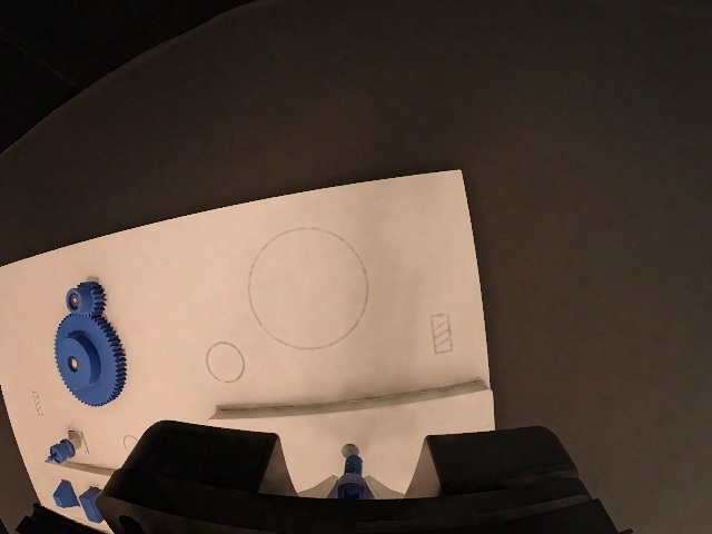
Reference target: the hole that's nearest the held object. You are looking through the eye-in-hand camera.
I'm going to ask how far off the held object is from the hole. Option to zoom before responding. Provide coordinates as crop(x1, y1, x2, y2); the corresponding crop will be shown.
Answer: crop(300, 410, 420, 530)
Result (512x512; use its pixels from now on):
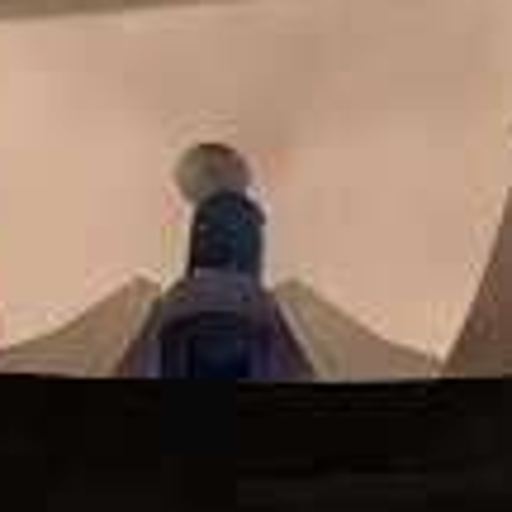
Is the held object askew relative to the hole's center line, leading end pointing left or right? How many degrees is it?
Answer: 0 degrees
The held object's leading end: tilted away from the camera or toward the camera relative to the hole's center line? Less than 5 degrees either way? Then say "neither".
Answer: neither
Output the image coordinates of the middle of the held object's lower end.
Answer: (228, 219)
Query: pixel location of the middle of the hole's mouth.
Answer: (211, 176)
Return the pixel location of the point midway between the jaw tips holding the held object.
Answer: (210, 312)
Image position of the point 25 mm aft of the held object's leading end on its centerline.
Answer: (214, 342)
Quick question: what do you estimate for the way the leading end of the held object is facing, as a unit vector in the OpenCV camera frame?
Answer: [0.05, -0.02, 1.00]
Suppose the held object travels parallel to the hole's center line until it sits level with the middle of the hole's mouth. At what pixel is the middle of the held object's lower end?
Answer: (233, 183)
